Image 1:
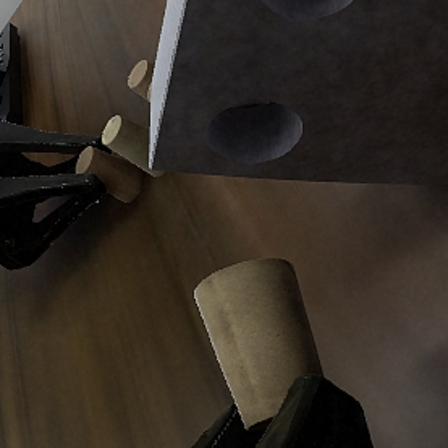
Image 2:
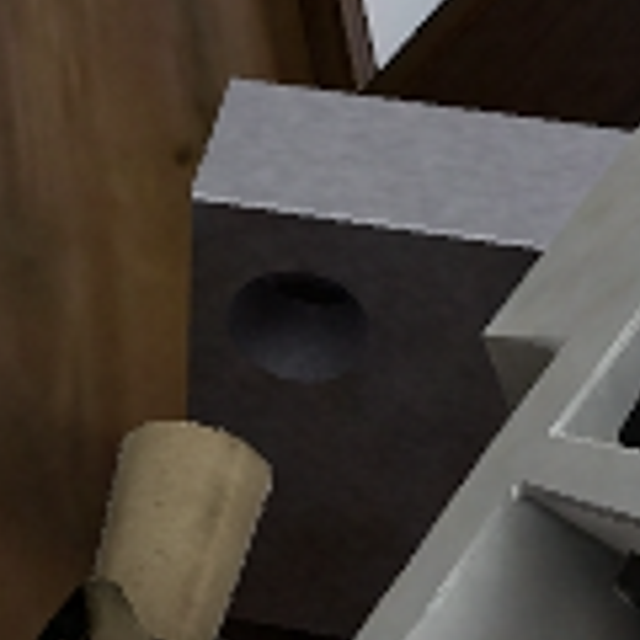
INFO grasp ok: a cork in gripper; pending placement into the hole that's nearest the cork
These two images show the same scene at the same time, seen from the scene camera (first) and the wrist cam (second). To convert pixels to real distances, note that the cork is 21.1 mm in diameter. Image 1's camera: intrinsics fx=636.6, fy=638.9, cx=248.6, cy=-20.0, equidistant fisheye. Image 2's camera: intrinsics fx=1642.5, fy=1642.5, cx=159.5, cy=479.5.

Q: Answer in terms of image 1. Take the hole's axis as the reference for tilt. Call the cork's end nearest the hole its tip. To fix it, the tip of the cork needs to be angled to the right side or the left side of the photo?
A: It needs to be angled to the right side.
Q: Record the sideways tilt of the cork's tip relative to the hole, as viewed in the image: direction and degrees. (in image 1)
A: Left, 11°
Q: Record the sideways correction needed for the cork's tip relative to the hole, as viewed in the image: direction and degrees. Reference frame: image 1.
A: Right, 11°
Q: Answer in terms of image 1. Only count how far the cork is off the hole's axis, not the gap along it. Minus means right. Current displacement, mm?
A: 6 mm
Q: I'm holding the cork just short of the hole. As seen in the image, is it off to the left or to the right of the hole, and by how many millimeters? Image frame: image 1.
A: To the left, 6 mm
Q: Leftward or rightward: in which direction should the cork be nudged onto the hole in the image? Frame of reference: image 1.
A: Rightward
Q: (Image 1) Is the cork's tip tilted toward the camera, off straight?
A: Yes.
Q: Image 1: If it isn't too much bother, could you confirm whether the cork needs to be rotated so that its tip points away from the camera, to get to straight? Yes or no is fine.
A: Yes
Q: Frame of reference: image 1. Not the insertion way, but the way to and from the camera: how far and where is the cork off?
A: 7 mm too far from the camera
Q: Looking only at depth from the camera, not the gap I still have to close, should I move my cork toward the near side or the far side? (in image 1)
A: Toward the near side.
